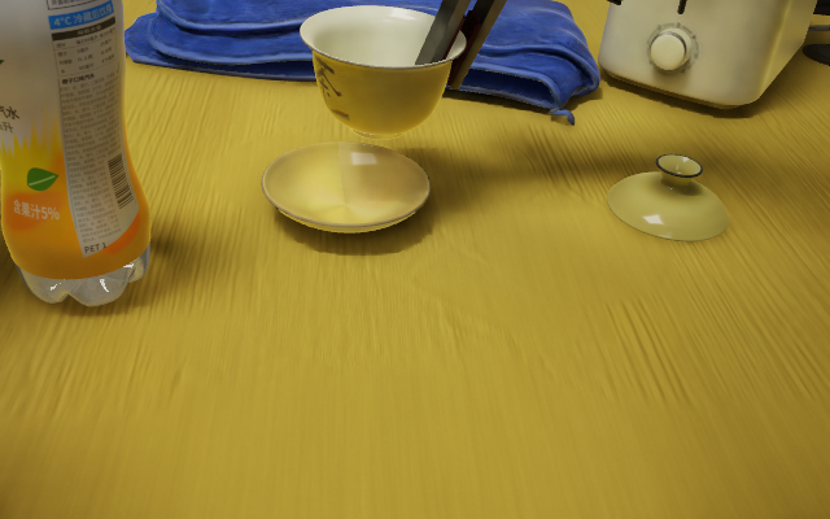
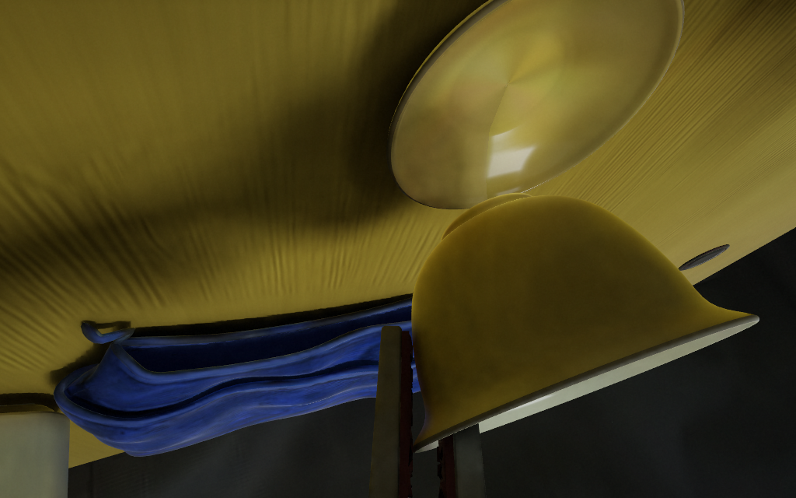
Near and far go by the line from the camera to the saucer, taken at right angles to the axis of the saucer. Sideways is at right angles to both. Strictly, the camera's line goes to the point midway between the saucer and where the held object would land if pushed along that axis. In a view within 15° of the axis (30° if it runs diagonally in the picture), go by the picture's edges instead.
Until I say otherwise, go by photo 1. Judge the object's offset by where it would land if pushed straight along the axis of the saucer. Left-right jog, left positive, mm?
17 mm
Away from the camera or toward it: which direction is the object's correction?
Toward the camera.
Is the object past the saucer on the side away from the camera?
Yes
